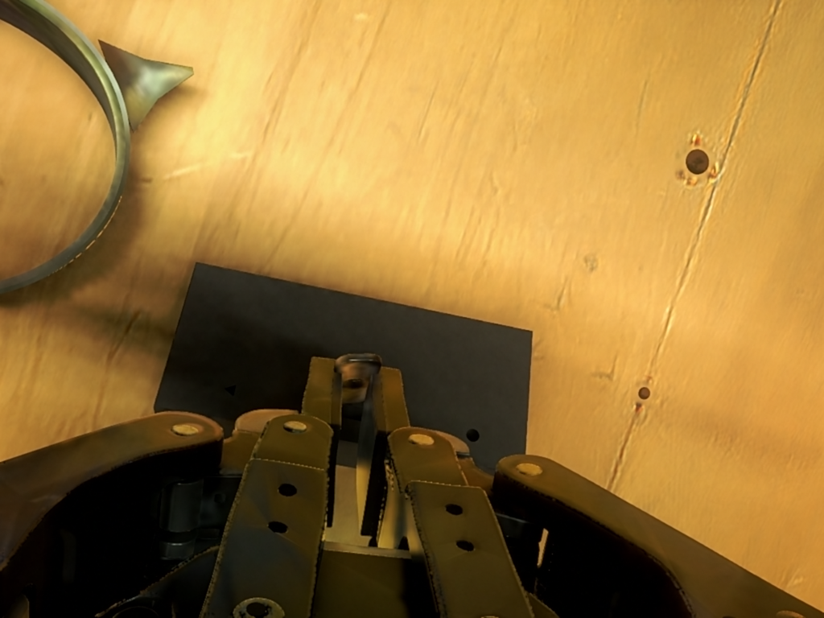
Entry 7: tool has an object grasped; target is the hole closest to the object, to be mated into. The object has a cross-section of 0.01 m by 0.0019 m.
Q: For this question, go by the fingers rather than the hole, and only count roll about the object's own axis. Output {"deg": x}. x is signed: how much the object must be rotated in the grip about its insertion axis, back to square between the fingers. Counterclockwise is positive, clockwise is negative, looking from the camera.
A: {"deg": -10}
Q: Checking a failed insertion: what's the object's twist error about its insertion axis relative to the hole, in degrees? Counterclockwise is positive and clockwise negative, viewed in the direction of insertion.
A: 13°
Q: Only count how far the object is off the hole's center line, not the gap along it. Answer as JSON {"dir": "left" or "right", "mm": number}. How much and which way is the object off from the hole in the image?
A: {"dir": "left", "mm": 2.7}
